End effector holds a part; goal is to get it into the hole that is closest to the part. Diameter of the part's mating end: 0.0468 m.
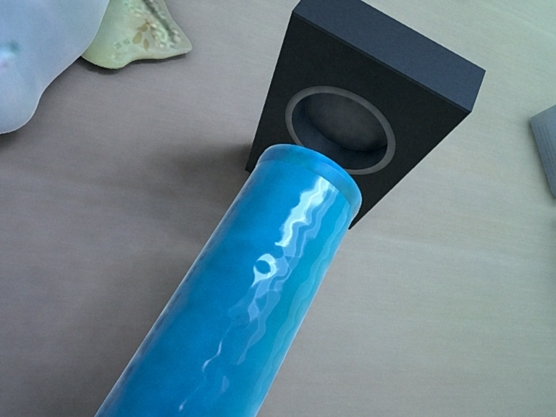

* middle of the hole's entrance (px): (337, 134)
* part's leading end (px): (311, 179)
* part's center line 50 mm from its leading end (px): (253, 281)
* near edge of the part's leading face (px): (326, 153)
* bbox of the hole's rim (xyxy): [291, 92, 387, 169]
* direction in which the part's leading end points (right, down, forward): [0.46, -0.79, 0.40]
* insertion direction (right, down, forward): [0.45, -0.77, 0.46]
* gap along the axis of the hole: 35 mm
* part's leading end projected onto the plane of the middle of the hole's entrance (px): (341, 124)

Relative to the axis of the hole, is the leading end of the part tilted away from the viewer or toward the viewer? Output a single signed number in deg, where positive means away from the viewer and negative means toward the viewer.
-3.9

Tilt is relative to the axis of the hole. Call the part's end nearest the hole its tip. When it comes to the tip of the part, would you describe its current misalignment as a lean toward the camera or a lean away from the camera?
Toward

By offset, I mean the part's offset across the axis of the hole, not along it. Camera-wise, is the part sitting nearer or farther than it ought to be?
nearer

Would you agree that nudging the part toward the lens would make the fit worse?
Yes
